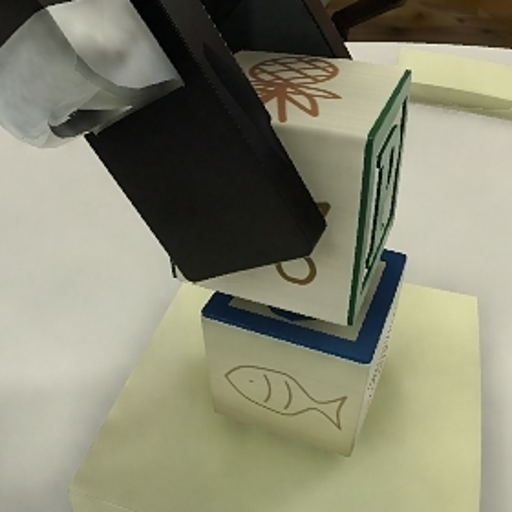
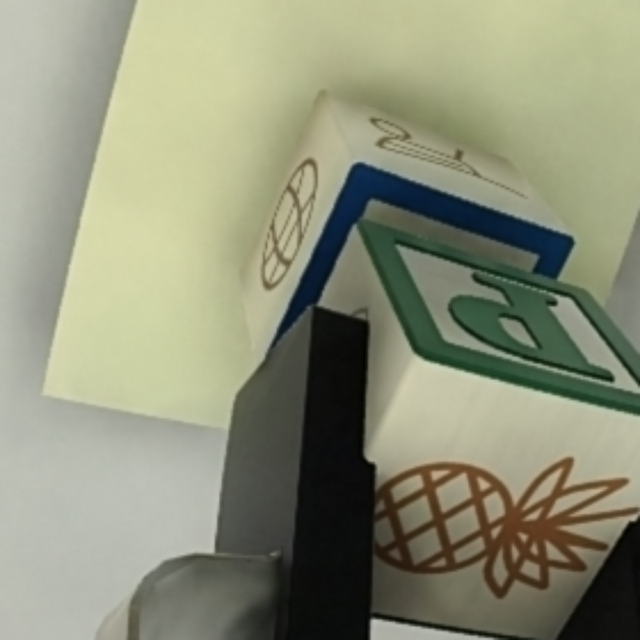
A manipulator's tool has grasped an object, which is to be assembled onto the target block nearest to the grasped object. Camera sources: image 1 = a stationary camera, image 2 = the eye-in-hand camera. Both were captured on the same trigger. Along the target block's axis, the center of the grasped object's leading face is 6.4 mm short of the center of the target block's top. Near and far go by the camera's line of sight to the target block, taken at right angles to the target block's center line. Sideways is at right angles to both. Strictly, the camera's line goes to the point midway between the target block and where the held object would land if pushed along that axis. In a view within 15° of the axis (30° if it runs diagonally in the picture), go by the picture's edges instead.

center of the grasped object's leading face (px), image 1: (291, 248)
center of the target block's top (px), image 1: (311, 280)
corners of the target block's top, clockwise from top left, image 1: (266, 220), (409, 253), (372, 363), (198, 312)
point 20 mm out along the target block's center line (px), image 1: (316, 181)
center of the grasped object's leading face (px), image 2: (423, 364)
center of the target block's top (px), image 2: (419, 310)
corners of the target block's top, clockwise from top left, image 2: (354, 160), (579, 237), (476, 439), (256, 380)
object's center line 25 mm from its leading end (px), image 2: (483, 490)
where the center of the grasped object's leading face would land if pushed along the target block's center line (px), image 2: (411, 338)
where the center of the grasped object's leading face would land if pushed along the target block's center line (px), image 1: (291, 277)
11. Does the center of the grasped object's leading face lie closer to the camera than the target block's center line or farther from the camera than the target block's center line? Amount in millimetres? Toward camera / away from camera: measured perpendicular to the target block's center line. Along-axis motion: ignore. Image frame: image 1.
farther, 0.6 mm
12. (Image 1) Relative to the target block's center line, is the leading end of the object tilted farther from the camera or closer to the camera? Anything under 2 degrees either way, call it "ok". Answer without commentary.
ok
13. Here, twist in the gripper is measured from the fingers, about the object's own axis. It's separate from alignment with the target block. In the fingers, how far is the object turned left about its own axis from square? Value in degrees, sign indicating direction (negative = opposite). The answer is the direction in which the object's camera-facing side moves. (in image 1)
0
